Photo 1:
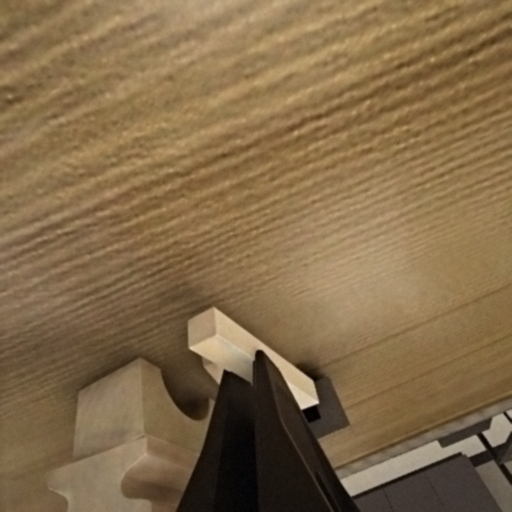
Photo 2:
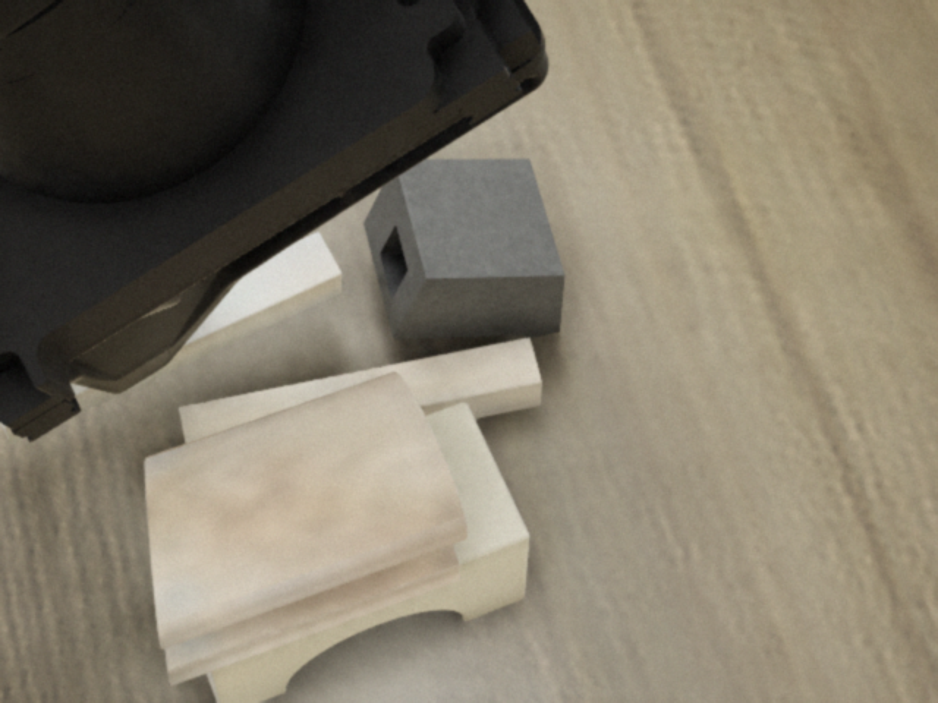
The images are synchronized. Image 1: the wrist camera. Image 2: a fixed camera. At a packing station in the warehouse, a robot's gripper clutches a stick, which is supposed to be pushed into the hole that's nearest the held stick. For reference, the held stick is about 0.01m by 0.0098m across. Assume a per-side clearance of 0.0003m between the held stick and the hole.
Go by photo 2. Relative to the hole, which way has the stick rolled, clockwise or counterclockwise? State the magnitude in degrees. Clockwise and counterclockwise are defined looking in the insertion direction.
Clockwise, 5°

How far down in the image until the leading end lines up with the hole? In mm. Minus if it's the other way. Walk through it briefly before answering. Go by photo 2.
Leading end at (330, 262), hole at (393, 262)
Gap along the axis ≈ 10.9 mm
Pushed straight in, it lands at (383, 261)
Its miss has a component of 1.1 px up in the image
Scale that way ≈ 5.17 px/mm
Offset = 1.1 / 5.17 = 0.2 mm
Final answer: 0.2

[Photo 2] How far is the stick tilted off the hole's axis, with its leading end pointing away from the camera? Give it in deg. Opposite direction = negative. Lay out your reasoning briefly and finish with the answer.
If it were straight, the stick would be seen about 70° from end-on
It's seen about 79° from end-on
Its rear end leans 79 - 70 = 9° away from the camera, so its leading end points toward the camera
Final answer: -9

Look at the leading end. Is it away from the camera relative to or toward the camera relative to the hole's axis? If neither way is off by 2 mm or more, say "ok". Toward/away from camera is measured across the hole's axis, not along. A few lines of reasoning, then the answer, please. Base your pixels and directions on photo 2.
Leading end at (330, 262), hole at (393, 262)
Gap along the axis ≈ 10.9 mm
Pushed straight in, it lands at (383, 261)
Its miss has a component of 10.4 px away from the camera
Scale that way ≈ 1.88 px/mm
Offset = 10.4 / 1.88 = 5.5 mm
Final answer: Away

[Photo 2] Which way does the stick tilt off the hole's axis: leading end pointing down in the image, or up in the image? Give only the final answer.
Up

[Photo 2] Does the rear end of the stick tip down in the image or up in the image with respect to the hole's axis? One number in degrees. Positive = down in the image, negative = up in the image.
23

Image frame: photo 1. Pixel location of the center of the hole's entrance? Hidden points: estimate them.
(304, 410)

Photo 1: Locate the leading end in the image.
(305, 395)

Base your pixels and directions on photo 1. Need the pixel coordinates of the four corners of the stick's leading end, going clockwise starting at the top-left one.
(292, 388), (313, 379), (319, 403), (297, 411)

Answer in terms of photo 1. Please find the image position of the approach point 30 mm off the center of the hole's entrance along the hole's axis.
(298, 408)

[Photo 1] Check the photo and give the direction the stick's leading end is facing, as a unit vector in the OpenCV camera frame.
[0.52, 0.54, 0.67]

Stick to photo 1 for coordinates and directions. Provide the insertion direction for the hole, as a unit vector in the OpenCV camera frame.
[0.19, 0.40, 0.89]

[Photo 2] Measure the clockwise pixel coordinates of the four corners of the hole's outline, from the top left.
(395, 223), (408, 270), (391, 299), (379, 254)

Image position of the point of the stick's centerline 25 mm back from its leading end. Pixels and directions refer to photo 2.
(213, 315)

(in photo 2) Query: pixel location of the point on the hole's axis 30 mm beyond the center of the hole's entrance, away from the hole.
(244, 265)

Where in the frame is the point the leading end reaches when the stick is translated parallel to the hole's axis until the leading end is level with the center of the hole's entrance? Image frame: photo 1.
(307, 397)

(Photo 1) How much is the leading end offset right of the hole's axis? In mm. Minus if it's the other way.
1.4
